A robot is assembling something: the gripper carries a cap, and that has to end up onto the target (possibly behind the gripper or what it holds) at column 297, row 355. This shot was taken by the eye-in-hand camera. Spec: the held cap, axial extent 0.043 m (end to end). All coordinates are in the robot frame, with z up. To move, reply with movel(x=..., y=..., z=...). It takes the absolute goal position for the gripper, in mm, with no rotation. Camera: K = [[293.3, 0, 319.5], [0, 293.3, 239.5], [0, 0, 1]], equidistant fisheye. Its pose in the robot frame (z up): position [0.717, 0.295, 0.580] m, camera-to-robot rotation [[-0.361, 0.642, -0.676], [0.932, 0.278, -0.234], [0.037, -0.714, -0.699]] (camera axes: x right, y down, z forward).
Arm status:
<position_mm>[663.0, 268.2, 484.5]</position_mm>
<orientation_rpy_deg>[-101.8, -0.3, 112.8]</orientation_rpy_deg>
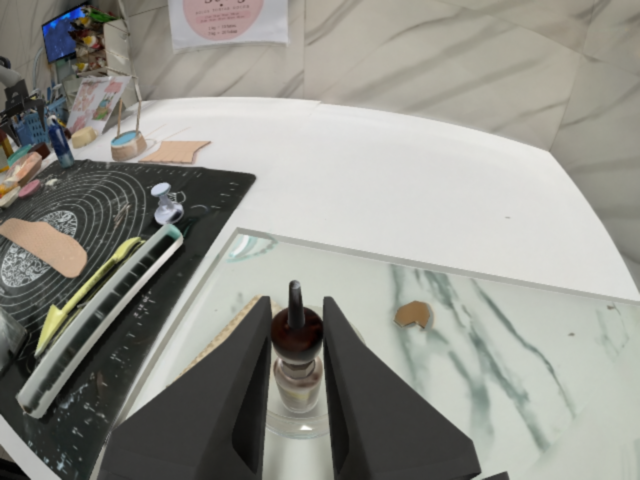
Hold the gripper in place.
movel(x=663.0, y=268.2, z=484.5)
